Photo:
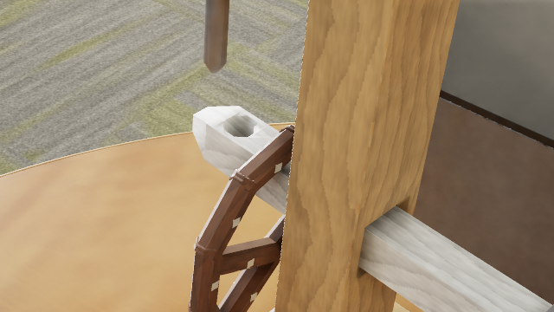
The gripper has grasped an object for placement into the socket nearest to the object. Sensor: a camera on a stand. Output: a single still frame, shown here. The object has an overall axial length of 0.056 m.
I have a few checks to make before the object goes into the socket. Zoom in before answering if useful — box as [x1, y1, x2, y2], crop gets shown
[90, 0, 320, 230]
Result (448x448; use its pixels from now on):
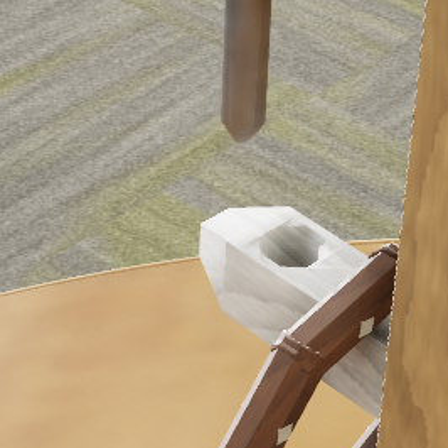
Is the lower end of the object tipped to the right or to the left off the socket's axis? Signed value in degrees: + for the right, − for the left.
0
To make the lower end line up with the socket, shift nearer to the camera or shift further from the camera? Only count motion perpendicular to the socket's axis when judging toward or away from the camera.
Nearer
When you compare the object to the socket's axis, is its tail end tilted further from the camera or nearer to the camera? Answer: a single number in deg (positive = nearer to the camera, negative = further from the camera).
4
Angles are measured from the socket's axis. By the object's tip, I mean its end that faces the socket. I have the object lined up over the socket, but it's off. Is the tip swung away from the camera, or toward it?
Away from the camera.
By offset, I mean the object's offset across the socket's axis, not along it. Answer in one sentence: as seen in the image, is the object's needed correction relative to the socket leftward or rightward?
Its needed correction is rightward.
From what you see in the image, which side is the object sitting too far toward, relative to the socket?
The left
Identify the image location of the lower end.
[242, 138]
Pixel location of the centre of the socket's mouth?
[293, 246]
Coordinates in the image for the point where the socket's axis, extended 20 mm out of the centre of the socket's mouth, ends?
[302, 127]
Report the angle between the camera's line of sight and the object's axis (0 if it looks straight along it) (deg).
52°
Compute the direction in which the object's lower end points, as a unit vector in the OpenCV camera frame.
[-0.08, 0.73, 0.68]
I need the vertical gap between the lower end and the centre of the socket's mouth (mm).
15 mm
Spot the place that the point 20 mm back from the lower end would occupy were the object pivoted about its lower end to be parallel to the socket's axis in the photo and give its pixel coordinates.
[248, 11]
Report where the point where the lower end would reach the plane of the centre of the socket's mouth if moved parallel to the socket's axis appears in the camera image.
[238, 227]
